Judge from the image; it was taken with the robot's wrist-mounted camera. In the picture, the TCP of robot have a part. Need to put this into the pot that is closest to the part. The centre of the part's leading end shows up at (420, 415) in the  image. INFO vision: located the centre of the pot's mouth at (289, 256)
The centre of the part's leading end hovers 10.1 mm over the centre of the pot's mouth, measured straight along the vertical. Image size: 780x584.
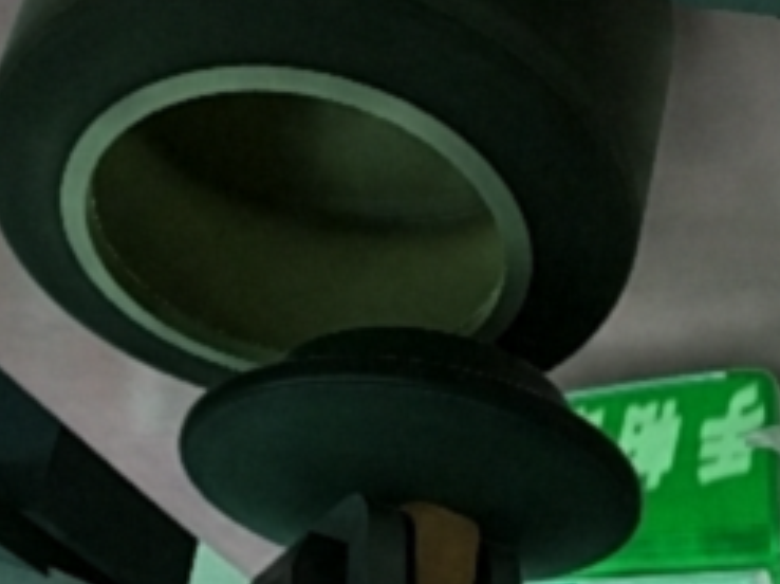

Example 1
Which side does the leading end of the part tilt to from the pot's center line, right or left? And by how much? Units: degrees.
right, 1°
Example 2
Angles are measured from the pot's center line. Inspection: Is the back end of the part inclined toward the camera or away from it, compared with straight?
The back end is inclined 2° away from the camera.
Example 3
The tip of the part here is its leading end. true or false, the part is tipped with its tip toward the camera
true
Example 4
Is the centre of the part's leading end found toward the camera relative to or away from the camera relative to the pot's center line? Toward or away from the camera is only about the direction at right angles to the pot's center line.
away
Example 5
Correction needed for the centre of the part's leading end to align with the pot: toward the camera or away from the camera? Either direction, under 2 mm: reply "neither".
toward
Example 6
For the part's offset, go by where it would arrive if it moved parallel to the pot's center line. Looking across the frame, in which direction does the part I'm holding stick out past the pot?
To the right.
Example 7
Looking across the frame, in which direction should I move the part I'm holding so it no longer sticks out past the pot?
To the left.
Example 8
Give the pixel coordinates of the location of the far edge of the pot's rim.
(281, 370)
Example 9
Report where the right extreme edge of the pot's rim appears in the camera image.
(500, 297)
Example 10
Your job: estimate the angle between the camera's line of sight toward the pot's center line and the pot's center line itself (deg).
51°
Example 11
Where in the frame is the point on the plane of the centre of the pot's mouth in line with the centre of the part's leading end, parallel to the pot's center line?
(428, 355)
